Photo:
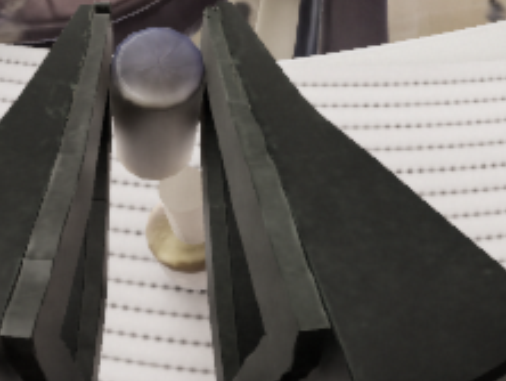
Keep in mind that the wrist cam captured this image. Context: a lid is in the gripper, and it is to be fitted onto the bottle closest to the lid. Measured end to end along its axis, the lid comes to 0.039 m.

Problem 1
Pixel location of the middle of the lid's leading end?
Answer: (154, 145)
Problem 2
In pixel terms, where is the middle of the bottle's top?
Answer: (183, 188)
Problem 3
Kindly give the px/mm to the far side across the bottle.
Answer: 3.9
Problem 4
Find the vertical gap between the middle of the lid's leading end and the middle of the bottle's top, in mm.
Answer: 25.1
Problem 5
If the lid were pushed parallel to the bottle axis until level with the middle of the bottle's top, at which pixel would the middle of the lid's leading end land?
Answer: (168, 185)
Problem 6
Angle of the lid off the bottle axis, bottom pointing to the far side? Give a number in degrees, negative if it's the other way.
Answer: 7.1
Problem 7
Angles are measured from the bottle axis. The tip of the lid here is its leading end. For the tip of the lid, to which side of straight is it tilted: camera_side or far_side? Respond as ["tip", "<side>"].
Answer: ["tip", "far_side"]
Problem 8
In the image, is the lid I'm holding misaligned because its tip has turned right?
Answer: No
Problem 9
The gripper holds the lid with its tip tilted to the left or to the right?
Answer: The tip is tilted to the left.
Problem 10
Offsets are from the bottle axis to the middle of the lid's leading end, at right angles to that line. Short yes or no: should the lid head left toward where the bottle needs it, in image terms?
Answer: No
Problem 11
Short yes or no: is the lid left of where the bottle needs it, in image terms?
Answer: Yes
